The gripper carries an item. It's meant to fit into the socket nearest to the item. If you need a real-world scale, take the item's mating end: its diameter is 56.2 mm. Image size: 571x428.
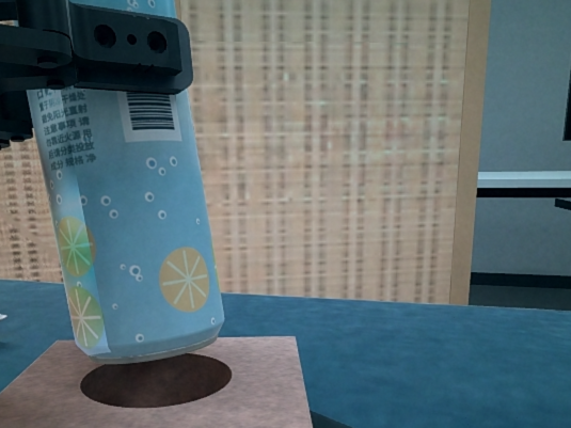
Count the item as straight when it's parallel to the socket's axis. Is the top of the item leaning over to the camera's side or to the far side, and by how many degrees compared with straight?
To the far side, 8 degrees.
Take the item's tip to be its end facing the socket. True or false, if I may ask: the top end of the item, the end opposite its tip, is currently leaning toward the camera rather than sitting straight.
False
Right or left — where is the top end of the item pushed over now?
It is pushed over to the left.
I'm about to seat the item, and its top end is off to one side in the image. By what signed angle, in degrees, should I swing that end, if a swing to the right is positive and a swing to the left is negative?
5°
